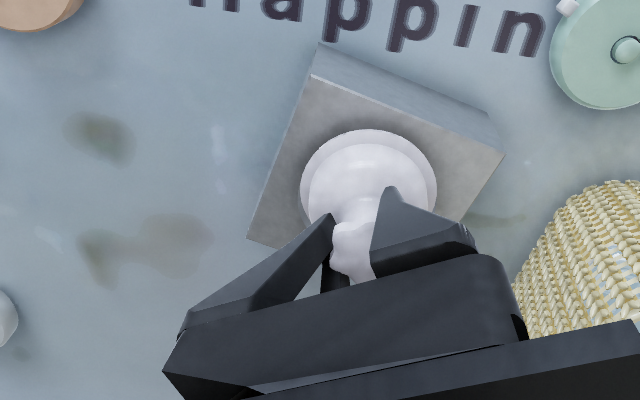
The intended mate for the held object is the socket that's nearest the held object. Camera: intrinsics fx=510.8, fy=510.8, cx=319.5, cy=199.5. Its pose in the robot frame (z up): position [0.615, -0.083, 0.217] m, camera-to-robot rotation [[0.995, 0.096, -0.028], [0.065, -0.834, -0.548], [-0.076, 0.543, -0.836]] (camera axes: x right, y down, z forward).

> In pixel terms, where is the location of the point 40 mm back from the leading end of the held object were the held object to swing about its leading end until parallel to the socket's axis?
[367, 254]
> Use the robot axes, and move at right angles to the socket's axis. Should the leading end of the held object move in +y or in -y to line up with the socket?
-y
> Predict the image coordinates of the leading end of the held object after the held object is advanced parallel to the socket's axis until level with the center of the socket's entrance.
[367, 183]
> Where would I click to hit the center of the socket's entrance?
[366, 203]
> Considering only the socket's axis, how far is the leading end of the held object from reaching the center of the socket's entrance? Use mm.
5 mm
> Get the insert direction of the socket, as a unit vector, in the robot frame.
[0.00, 0.00, -1.00]
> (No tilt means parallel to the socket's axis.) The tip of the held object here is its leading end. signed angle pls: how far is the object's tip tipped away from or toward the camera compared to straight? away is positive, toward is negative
+2°
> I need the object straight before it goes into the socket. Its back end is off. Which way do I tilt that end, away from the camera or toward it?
Away from the camera.
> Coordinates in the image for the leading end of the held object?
[367, 190]
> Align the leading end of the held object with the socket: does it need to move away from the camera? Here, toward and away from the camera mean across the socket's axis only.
yes
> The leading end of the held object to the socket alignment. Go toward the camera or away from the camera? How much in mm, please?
away, 10 mm
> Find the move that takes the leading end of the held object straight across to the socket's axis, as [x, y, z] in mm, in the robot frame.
[0.6, -9.6, 0.0]
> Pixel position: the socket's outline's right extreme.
[436, 203]
